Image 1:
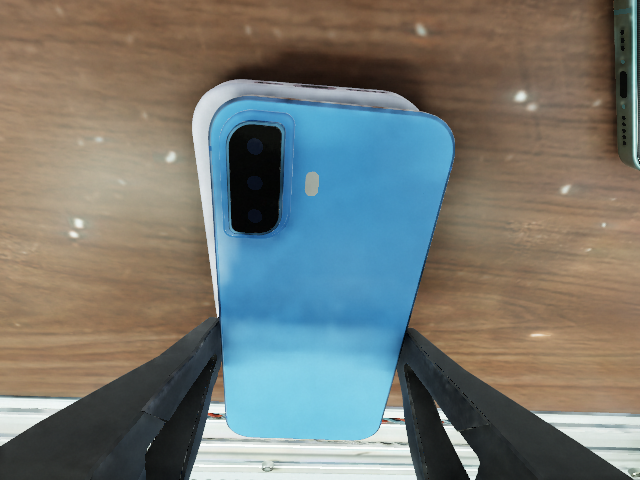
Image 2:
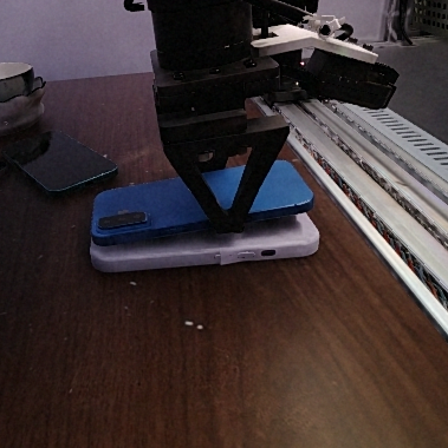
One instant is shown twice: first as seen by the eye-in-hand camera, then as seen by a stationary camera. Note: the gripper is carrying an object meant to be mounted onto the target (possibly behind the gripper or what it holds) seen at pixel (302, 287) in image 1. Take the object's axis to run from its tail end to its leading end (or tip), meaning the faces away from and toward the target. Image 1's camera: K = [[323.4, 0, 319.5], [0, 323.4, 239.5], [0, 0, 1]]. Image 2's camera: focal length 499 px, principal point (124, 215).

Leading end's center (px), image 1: (315, 305)
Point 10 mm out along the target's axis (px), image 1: (302, 304)
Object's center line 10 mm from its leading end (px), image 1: (315, 322)
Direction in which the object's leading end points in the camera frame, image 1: [-0.02, -0.45, 0.89]
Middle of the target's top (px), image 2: (198, 221)
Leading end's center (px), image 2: (196, 205)
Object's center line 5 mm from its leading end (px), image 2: (195, 199)
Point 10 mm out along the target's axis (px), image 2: (198, 209)
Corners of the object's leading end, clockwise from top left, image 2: (97, 200), (288, 166), (320, 211), (91, 249)
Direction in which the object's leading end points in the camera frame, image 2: [0.20, 0.86, 0.47]
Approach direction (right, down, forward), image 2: [0.09, 0.88, 0.47]
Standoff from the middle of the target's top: 10 mm
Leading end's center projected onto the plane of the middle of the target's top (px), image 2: (196, 218)
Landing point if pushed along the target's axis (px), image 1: (315, 287)

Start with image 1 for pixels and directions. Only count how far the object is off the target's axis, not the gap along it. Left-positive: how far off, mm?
-5 mm

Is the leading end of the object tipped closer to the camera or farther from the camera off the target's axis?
Farther

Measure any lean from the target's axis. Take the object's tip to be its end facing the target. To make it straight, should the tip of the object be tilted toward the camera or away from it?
The tip should be tilted 6.1° toward the camera.

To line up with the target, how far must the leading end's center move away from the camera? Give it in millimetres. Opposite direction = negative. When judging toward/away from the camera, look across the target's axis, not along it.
0

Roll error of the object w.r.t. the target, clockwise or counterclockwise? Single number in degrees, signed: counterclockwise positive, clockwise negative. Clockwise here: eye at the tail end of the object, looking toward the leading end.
-1.0

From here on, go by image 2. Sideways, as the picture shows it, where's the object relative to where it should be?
Too far left

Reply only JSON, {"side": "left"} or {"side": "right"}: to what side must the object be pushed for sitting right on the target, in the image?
{"side": "right"}
